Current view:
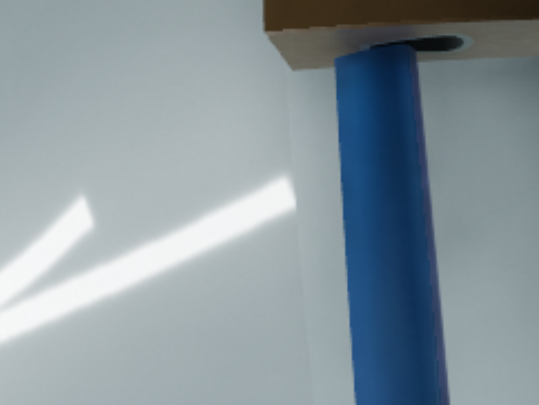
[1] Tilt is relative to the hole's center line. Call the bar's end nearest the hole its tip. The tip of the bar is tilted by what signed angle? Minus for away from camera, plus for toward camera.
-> -15°
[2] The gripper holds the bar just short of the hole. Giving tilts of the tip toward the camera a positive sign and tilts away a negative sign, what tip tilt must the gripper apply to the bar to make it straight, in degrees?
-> +15°
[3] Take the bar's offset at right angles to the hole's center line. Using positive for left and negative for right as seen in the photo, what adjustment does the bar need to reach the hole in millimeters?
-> -6.7 mm
